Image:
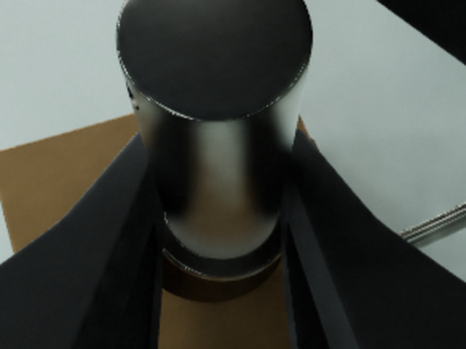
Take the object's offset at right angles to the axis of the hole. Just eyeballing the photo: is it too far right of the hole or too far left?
It's too far right.

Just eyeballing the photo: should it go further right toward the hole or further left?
It should go further left.

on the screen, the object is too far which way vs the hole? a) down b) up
b

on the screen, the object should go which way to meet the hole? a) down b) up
a
